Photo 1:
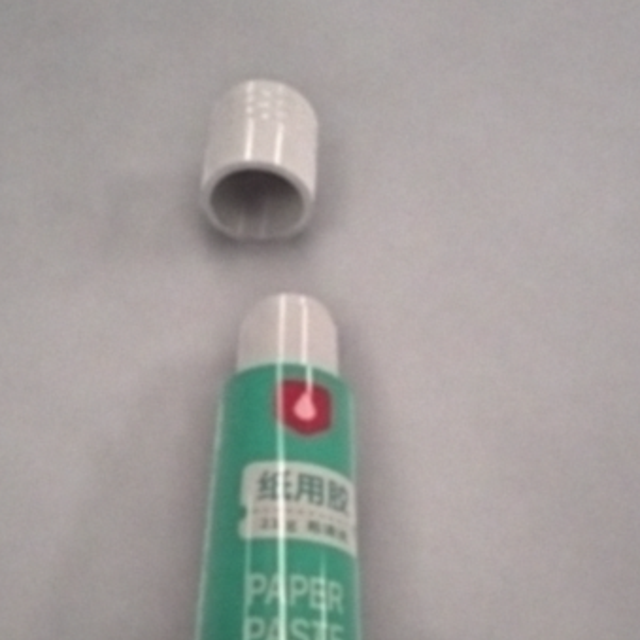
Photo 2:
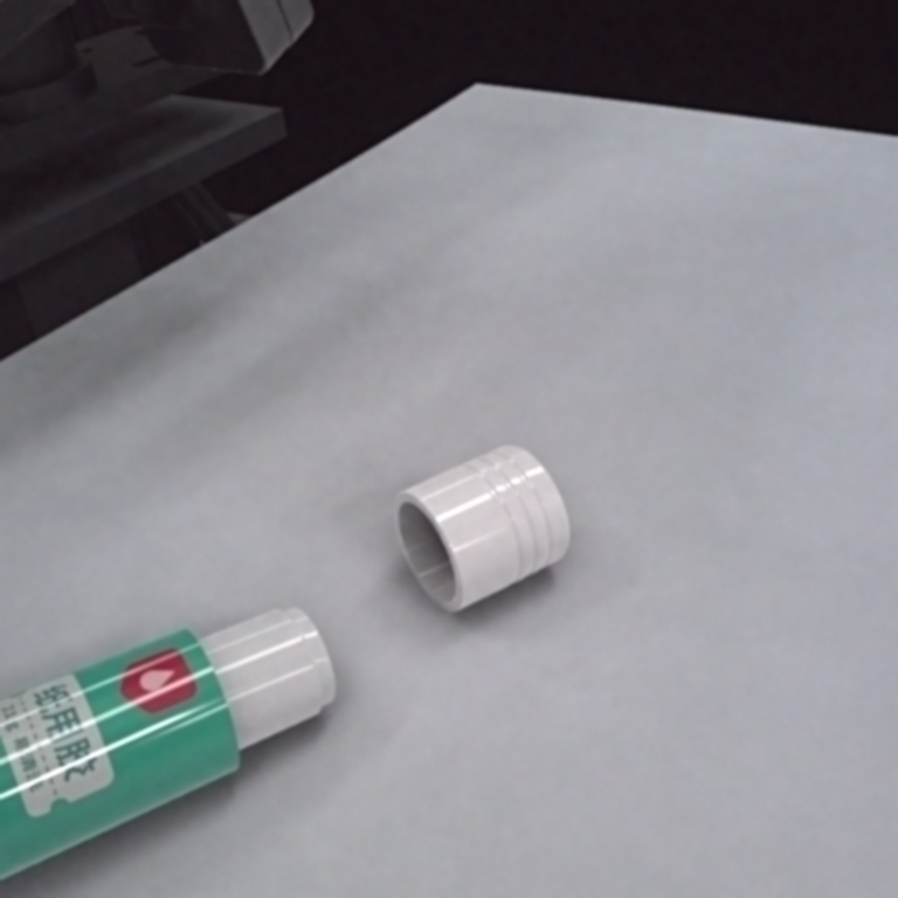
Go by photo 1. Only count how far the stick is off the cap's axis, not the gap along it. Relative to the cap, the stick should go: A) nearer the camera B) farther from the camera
A
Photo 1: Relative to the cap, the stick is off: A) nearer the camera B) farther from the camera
B
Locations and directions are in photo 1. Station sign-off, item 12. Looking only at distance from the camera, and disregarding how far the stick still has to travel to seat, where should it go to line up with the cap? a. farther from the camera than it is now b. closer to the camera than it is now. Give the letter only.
b
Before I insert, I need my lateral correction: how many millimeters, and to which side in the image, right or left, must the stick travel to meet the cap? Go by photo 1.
8.7 mm, left
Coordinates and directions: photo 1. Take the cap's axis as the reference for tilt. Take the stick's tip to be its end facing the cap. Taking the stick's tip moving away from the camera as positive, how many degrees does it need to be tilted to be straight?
-6°
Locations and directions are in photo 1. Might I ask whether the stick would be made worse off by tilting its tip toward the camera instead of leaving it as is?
No
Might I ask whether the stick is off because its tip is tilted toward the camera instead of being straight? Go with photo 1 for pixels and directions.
No
